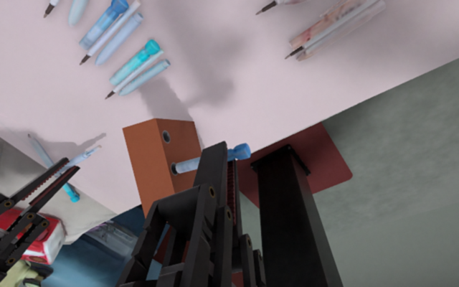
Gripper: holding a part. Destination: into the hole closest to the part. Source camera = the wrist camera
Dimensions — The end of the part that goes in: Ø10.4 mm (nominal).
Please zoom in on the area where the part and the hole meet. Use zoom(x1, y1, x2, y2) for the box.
zoom(140, 110, 240, 210)
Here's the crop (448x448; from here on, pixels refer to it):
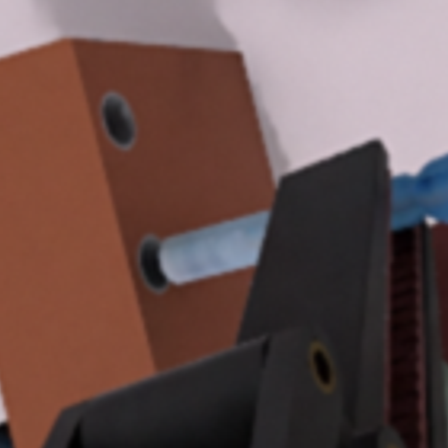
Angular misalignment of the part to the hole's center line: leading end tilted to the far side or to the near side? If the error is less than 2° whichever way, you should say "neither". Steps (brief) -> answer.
If it were straight, the part would be seen about 61° from end-on
It's seen about 53° from end-on
Its back end leans 61 - 53 = 8° to the near side, so its leading end points to the far side
Final answer: Far side
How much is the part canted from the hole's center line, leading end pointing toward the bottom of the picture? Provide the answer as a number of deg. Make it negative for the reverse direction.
+1
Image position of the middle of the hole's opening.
[155, 264]
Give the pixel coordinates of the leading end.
[174, 260]
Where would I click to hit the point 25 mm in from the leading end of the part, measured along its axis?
[268, 235]
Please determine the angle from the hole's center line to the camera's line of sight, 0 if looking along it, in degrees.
60
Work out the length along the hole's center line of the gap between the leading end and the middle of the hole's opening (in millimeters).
6.4
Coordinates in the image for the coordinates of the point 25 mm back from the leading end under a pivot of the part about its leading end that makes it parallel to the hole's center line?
[276, 237]
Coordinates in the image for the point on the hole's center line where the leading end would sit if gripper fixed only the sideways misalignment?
[180, 258]
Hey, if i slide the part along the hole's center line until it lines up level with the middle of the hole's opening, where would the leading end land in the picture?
[149, 265]
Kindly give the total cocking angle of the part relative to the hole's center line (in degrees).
8
